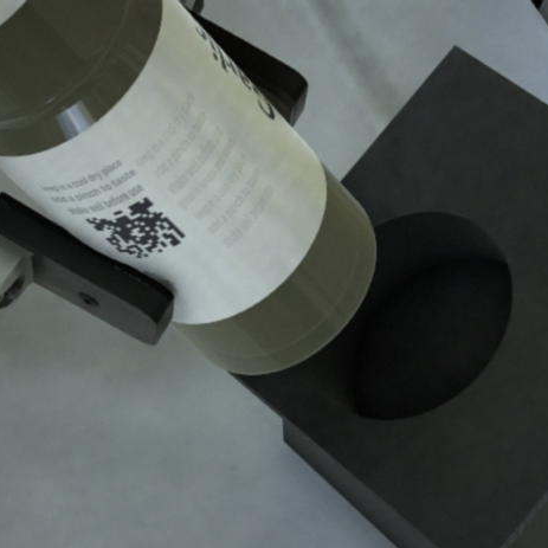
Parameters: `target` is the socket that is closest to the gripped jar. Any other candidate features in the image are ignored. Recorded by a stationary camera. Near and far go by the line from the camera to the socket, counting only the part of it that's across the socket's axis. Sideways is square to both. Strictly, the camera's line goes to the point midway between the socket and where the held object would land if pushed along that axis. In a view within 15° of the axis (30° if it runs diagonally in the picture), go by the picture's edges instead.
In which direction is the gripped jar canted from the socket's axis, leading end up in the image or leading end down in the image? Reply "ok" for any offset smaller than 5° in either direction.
ok
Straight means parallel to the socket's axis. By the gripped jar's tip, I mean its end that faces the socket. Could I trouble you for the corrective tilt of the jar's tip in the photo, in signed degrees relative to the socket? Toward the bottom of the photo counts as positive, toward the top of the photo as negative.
-2°
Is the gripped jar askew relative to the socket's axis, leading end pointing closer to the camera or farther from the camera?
closer
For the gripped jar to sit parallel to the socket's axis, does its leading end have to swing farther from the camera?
yes
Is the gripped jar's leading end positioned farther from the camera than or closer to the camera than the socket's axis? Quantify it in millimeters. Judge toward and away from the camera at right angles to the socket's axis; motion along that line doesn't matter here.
14.7 mm farther
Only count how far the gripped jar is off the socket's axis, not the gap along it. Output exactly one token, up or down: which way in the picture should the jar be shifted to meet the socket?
up
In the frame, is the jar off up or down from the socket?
down
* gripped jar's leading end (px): (285, 284)
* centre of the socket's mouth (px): (406, 314)
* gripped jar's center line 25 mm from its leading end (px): (220, 217)
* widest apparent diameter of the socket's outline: 229 px
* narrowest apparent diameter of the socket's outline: 182 px
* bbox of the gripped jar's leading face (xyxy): [195, 194, 379, 378]
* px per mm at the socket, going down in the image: 5.0
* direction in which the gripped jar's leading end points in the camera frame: [0.50, 0.51, 0.70]
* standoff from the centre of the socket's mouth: 16.1 mm
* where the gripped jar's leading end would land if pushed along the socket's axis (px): (322, 318)
